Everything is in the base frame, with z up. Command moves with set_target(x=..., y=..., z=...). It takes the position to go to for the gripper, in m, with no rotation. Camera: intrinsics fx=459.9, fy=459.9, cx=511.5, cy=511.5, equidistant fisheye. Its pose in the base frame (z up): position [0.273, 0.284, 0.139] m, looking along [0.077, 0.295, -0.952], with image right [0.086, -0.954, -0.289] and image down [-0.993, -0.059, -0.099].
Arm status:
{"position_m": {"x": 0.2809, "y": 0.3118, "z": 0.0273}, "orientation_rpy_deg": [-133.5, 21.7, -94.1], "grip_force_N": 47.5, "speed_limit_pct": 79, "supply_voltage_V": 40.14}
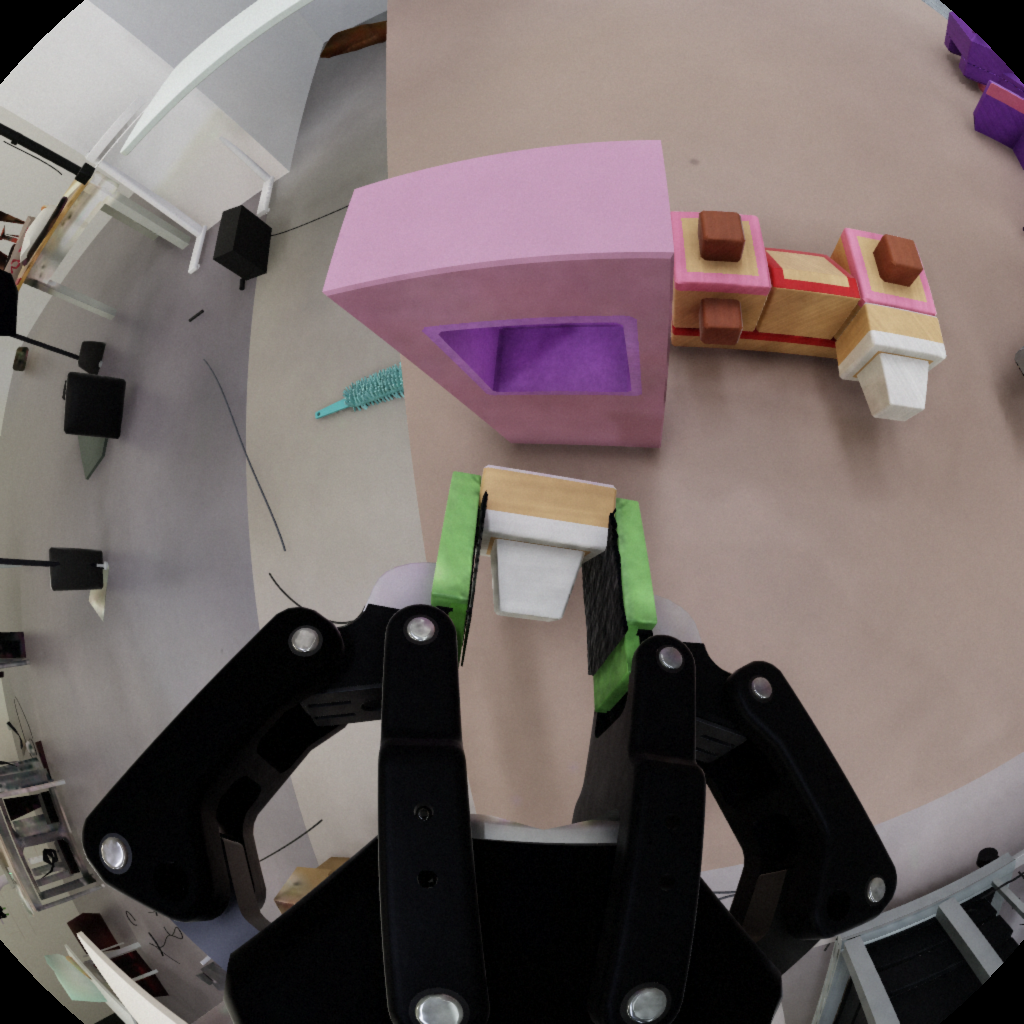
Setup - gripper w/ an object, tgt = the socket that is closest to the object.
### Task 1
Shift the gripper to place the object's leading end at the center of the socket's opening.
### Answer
set_target(x=0.3081, y=0.3080, z=0.0485)
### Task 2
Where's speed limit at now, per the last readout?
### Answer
79%
